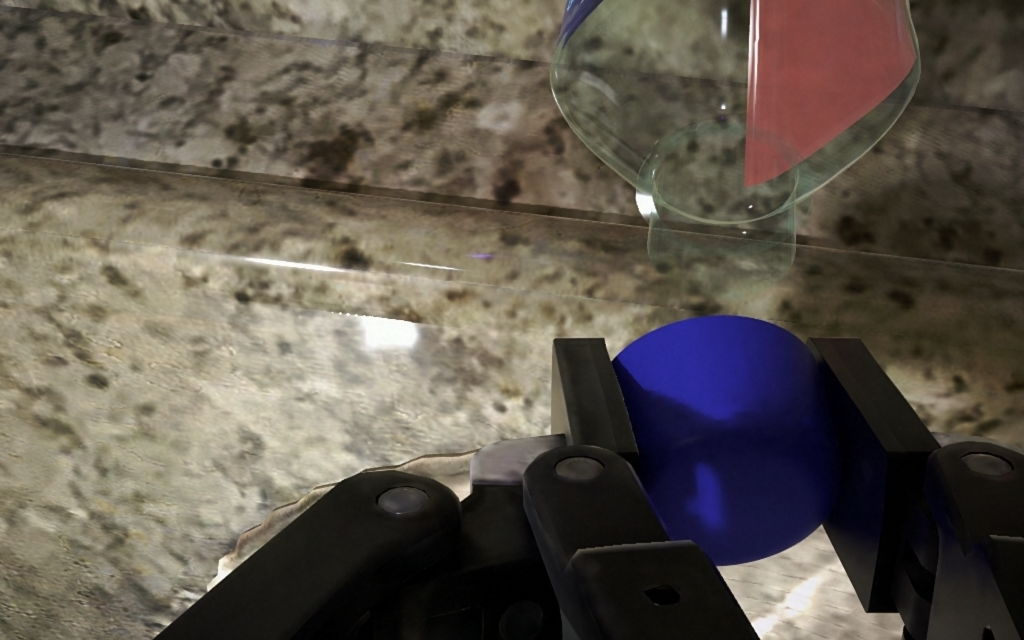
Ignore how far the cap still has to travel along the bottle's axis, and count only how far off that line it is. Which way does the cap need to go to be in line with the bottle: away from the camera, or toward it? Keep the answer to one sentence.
It needs to go away from the camera.
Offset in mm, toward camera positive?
16.2 mm
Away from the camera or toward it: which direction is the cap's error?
Toward the camera.
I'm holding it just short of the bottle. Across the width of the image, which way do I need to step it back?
To the right.
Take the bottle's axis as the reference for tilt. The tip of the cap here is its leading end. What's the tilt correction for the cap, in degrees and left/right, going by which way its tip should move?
10° right
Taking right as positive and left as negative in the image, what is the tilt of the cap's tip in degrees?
-10°
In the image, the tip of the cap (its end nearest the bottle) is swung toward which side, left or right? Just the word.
left
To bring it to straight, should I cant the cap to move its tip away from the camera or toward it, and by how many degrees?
Tip toward the camera, 4°
